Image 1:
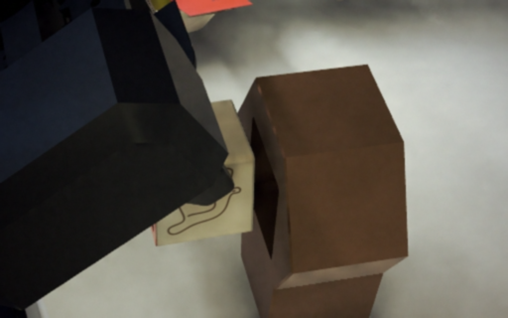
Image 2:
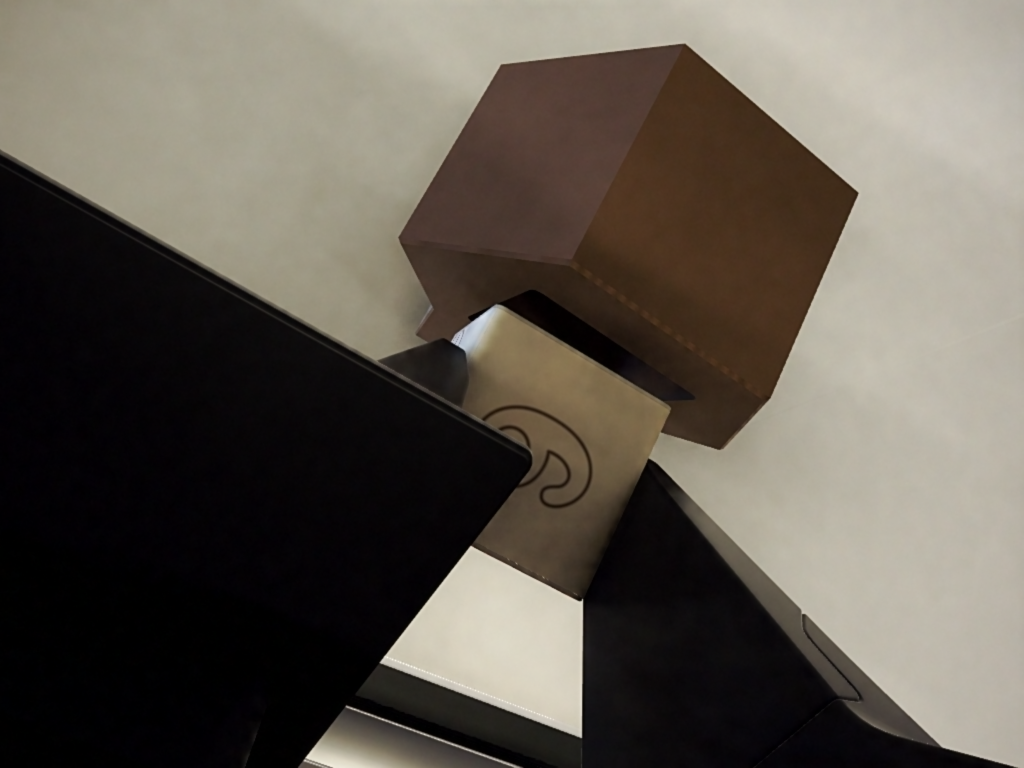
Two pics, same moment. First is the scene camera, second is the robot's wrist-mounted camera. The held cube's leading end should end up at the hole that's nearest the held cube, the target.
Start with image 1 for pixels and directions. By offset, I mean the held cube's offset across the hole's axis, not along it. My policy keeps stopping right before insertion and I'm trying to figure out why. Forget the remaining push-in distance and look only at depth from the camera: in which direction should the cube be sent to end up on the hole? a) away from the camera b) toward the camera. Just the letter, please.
a

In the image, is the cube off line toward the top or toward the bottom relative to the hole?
Toward the top
